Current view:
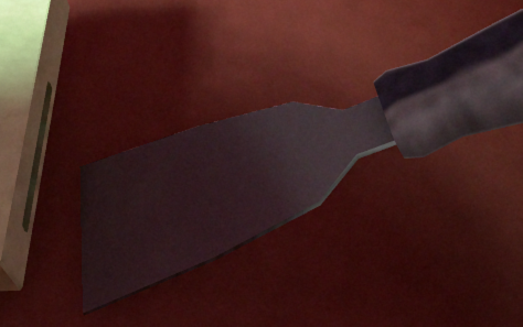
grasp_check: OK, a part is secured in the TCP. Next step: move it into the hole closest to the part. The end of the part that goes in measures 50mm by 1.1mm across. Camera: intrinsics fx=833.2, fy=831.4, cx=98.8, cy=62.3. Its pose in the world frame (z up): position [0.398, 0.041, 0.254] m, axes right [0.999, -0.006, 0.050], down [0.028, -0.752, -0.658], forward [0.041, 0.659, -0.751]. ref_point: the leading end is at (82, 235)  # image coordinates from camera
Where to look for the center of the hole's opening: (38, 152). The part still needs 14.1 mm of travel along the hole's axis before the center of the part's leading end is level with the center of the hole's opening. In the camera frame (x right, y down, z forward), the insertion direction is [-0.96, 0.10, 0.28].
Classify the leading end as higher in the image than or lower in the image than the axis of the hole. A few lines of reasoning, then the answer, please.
Leading end at (82, 235), hole at (38, 152)
Gap along the axis ≈ 14.1 mm
Pushed straight in, it lands at (36, 237)
Its miss has a component of 85.2 px toward the bottom of the picture
Scale that way ≈ 3.39 px/mm
Offset = 85.2 / 3.39 = 25.1 mm
Final answer: Lower
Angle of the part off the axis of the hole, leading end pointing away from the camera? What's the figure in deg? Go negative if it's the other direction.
9
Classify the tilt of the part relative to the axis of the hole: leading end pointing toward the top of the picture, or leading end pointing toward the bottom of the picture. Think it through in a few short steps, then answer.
Leading end at (82, 235)
50 mm back along its center line: (239, 175)
If it were straight, that would be at (257, 226)
The difference has a component of 52.5 px toward the top of the picture
At about 3.77 px/mm, that's 52.5 / 3.77 = 13.9 mm
Its tail end leans asin(13.9 / 50) = 16° that way, so its leading end points toward the bottom of the picture
Final answer: Down
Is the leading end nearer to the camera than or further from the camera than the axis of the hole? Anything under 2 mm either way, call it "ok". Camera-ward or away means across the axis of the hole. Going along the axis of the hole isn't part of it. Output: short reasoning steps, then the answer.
Leading end at (82, 235), hole at (38, 152)
Gap along the axis ≈ 14.1 mm
Pushed straight in, it lands at (36, 237)
Its miss has a component of 6.5 px nearer to the camera
Scale that way ≈ 1.21 px/mm
Offset = 6.5 / 1.21 = 5.4 mm
Final answer: Nearer
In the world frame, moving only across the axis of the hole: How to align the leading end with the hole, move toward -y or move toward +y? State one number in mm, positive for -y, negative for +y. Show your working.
Move toward the bottom of the picture ≈ -25.2 mm, along [0.09, -0.84, -0.53]
Move further from the camera ≈ 5.4 mm, along [0.33, 0.53, -0.78]
y: -25.2 × -0.84 + 5.4 × 0.53 = 24.0 mm
Final answer: -24.0
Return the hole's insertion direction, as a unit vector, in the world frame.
[-0.94, 0.11, -0.32]
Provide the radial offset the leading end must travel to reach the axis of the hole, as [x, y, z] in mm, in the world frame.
[-0.4, 24.0, 9.2]
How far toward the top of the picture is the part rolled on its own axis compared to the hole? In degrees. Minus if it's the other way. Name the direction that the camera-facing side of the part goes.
1
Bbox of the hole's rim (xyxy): [21, 79, 52, 234]
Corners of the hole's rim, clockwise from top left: (48, 79), (52, 87), (27, 234), (21, 227)
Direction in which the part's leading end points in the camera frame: [-0.85, 0.39, 0.36]
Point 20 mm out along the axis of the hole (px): (101, 147)
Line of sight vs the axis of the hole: 69°
